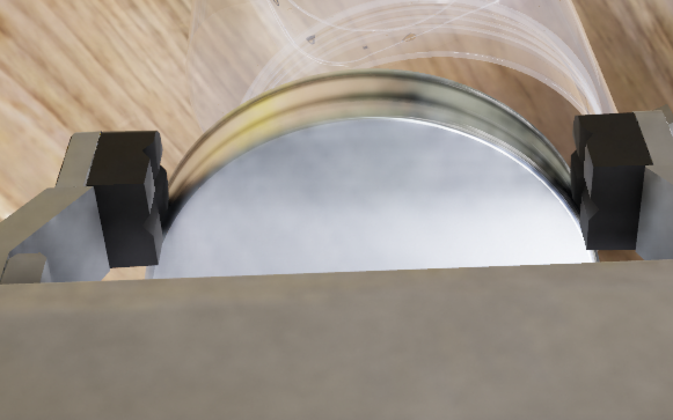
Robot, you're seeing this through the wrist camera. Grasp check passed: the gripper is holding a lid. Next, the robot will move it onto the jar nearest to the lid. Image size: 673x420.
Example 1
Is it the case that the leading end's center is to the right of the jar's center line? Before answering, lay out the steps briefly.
Leading end at (371, 262), jar at (427, 211)
Gap along the axis ≈ 13.3 mm
Pushed straight on, it lands at (366, 217)
Its miss has a component of 61.2 px to the left
Scale that way ≈ 5.0 px/mm
Offset = 61.2 / 5.0 = 12.2 mm
So: no
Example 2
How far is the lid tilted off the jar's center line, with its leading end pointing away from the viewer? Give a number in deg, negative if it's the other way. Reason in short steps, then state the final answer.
If it were straight, the lid would be seen about 42° from end-on
It's seen about 36° from end-on
Its back end leans 42 - 36 = 6° toward the viewer, so its leading end points away from the viewer
So: +6
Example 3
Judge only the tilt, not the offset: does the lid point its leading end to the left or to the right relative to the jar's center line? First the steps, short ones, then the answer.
Leading end at (371, 262)
10 mm back along its center line: (372, 295)
If it were straight, that would be at (375, 299)
The difference has a component of 2.8 px to the left
At about 5.46 px/mm, that's 2.8 / 5.46 = 0.5 mm
Its back end leans asin(0.5 / 10) = 3° that way, so its leading end points to the right
So: right
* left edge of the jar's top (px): (238, 239)
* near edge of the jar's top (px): (406, 51)
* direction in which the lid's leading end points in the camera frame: [0.01, -0.44, 0.90]
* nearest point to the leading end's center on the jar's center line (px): (435, 256)
